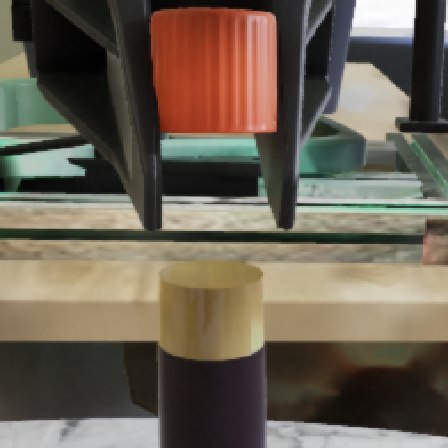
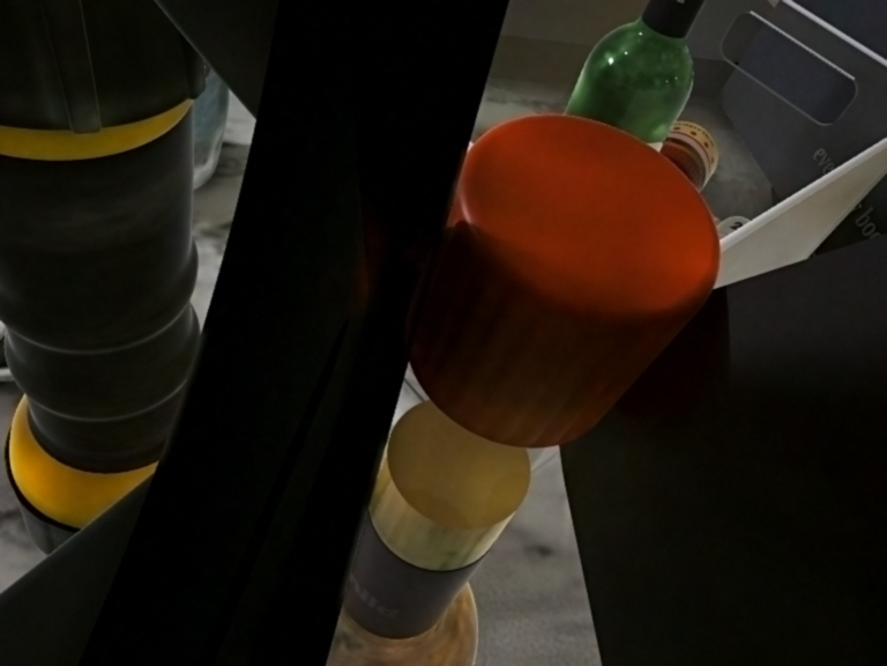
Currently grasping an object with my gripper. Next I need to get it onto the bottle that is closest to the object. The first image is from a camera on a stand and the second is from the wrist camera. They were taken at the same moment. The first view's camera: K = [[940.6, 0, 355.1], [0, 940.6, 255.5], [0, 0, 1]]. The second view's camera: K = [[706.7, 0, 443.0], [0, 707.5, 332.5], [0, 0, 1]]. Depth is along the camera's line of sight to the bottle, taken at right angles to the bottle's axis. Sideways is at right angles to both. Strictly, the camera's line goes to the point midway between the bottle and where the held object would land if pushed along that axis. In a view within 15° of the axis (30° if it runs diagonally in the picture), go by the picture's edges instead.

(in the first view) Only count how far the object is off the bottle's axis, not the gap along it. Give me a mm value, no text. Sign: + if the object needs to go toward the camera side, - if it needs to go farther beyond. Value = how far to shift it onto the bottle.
2

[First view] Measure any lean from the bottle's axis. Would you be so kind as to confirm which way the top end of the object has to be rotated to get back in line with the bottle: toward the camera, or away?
Toward
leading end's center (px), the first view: (216, 130)
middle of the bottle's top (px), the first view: (211, 273)
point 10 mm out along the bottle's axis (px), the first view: (211, 223)
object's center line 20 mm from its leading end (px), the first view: (213, 23)
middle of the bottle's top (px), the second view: (460, 458)
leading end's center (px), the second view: (513, 346)
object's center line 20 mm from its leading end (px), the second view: (588, 220)
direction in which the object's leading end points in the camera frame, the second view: [-0.23, 0.54, 0.81]
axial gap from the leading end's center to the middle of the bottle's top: 28 mm
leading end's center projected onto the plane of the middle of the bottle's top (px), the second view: (450, 469)
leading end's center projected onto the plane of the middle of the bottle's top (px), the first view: (216, 269)
